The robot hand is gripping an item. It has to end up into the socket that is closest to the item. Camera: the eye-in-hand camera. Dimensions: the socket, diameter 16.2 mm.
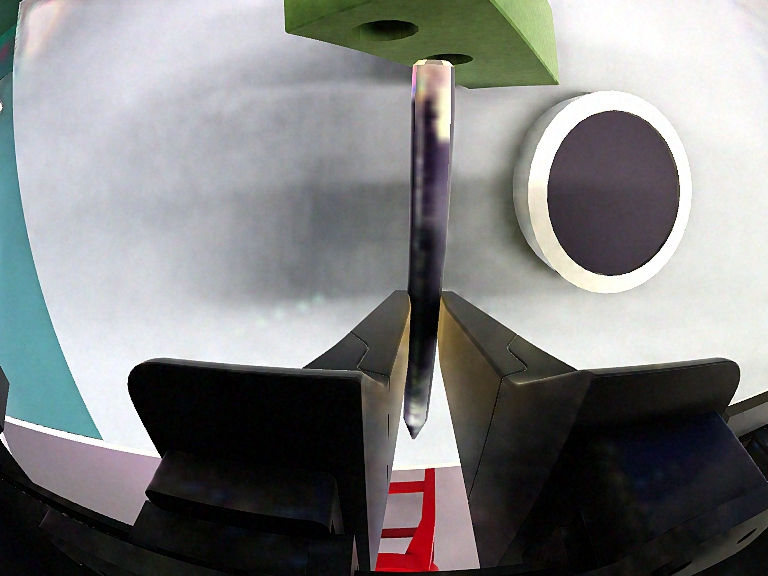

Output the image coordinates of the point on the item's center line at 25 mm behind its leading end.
x=430, y=165
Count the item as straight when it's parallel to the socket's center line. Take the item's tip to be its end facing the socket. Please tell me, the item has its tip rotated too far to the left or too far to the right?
Too far to the right.
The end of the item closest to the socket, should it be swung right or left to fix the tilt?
It should be swung left.
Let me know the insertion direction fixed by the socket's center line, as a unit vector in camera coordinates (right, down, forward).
[-0.07, -0.94, -0.34]
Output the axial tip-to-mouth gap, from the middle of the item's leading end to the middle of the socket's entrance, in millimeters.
8.4
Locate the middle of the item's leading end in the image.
x=433, y=61
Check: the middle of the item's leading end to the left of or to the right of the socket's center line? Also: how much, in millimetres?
10.8 mm right
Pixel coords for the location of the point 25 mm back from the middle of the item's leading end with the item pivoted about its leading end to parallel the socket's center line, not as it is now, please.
x=440, y=166
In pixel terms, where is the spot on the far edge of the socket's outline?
x=386, y=41
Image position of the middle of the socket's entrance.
x=383, y=31
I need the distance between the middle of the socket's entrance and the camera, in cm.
9.4 cm
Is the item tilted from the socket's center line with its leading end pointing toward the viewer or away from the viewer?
Toward
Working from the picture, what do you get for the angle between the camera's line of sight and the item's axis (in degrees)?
84
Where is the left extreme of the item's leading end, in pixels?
x=412, y=60
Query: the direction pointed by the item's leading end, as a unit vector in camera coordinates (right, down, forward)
[0.00, -0.88, -0.47]
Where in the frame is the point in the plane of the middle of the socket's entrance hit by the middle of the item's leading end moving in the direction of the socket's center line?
x=431, y=28
